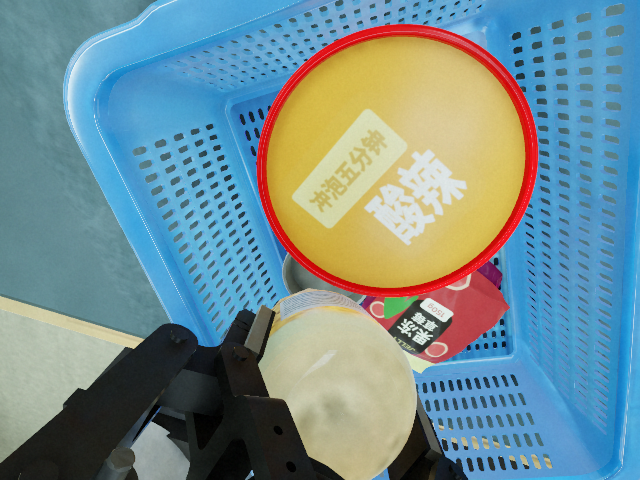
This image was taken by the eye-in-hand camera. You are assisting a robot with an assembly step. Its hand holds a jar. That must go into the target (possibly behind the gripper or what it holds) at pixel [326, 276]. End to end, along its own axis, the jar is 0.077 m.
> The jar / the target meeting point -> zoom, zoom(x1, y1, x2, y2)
zoom(130, 110, 500, 480)
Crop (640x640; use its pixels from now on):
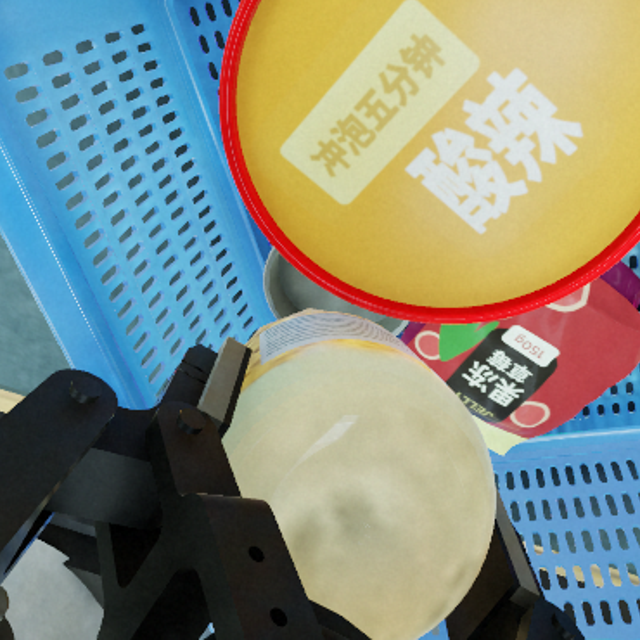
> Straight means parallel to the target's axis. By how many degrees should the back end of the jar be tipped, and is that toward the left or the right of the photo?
10°, toward the left.
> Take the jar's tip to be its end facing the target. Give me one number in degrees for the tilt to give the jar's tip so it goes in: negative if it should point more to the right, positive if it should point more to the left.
-10°
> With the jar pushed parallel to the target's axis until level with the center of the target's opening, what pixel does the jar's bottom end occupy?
(344, 279)
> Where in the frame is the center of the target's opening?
(339, 288)
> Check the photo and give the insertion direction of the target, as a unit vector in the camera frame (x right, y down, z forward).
[0.13, -0.41, 0.90]
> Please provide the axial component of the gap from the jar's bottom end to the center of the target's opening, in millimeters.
82 mm
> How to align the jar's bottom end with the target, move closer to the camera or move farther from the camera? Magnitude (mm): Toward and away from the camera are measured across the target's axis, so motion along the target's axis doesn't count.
farther, 5 mm
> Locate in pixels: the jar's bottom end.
(317, 405)
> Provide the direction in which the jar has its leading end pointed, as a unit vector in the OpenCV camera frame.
[-0.12, -0.04, 0.99]
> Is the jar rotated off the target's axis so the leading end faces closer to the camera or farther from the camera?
farther
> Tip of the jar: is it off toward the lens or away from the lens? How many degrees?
Away from the lens, 25°
